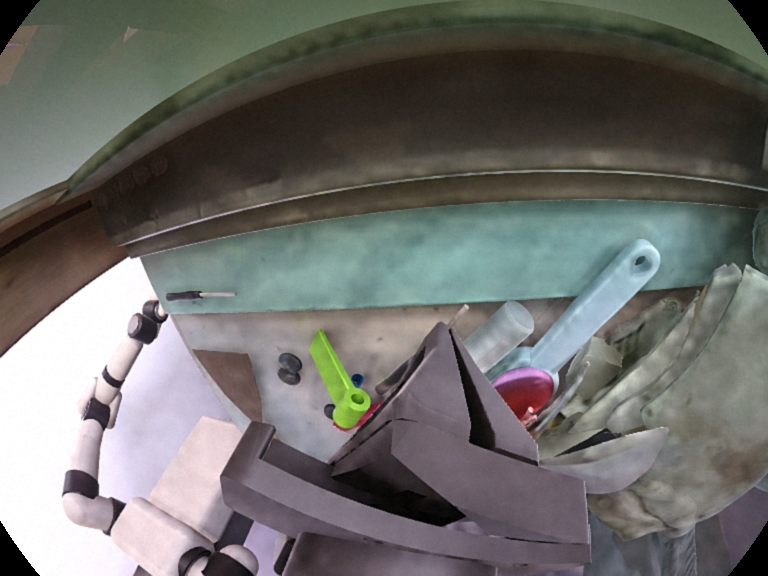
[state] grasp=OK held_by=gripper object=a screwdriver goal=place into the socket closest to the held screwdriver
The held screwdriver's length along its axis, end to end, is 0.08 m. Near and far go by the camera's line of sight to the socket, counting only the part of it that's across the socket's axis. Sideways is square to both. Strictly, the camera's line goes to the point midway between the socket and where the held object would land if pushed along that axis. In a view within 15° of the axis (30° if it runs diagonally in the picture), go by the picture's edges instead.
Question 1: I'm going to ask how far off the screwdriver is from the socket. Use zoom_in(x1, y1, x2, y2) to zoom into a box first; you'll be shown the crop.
zoom_in(320, 330, 430, 440)
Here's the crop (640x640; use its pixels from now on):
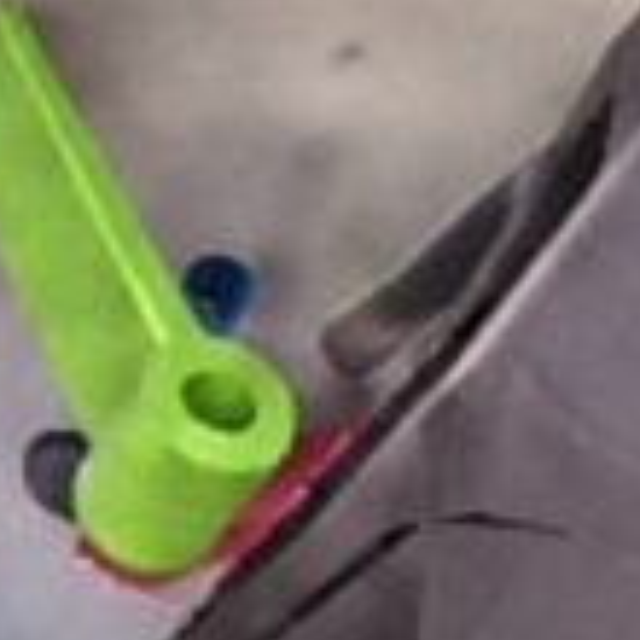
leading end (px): (351, 349)
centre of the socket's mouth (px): (219, 402)
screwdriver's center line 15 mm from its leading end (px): (435, 289)
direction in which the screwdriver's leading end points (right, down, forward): [-0.54, 0.61, 0.58]
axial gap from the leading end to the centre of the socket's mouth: 0.021 m
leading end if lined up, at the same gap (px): (293, 295)
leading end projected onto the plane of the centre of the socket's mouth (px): (272, 453)
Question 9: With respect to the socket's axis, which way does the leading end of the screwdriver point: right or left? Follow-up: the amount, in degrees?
11 degrees left
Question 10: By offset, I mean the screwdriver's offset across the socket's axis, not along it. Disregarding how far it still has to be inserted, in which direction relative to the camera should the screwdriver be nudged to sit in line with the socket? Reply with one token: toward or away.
away
